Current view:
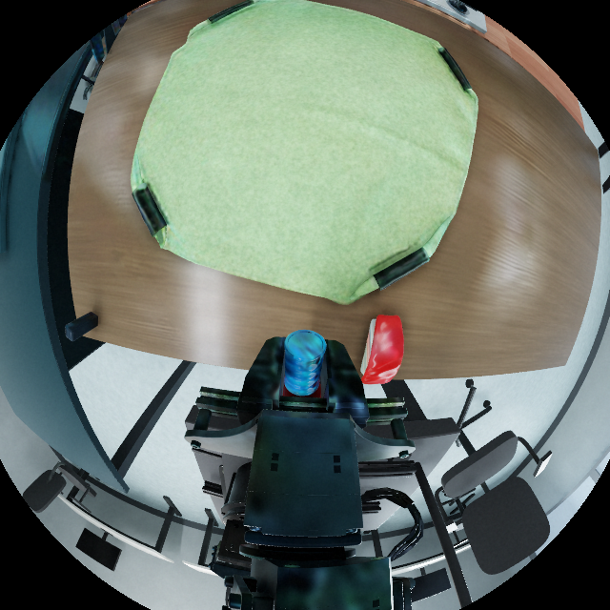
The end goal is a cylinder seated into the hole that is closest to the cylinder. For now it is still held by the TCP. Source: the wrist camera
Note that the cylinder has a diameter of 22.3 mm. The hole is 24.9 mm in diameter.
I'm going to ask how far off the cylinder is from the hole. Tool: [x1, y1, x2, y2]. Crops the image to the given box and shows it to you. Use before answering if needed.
[260, 320, 390, 450]
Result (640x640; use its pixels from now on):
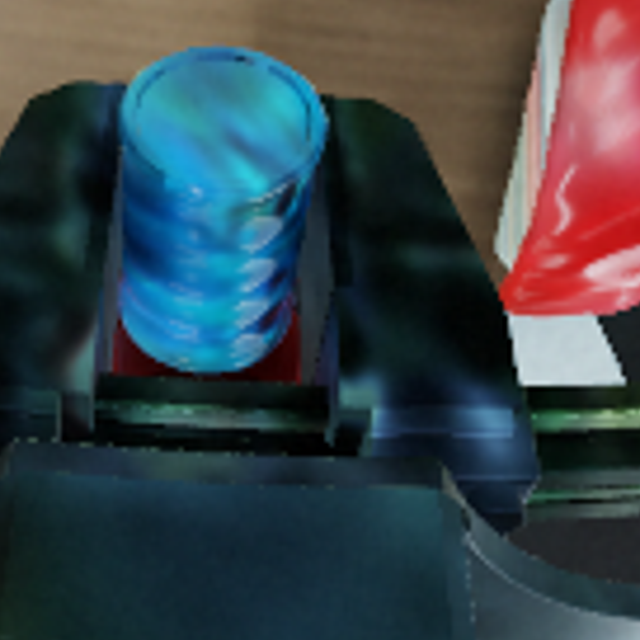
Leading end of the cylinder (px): (205, 302)
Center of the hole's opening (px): (215, 353)
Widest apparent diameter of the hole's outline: 199 px
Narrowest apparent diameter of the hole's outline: 161 px
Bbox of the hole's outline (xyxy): [115, 275, 314, 438]
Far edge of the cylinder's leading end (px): (213, 236)
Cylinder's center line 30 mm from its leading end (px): (220, 145)
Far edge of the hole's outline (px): (223, 276)
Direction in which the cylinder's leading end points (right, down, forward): [-0.06, 0.81, 0.59]
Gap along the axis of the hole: 1.4 mm
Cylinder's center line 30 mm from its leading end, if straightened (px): (222, 142)
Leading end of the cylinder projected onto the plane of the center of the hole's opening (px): (205, 309)
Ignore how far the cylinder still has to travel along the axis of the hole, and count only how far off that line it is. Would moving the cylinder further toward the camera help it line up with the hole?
Yes
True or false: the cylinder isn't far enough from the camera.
False
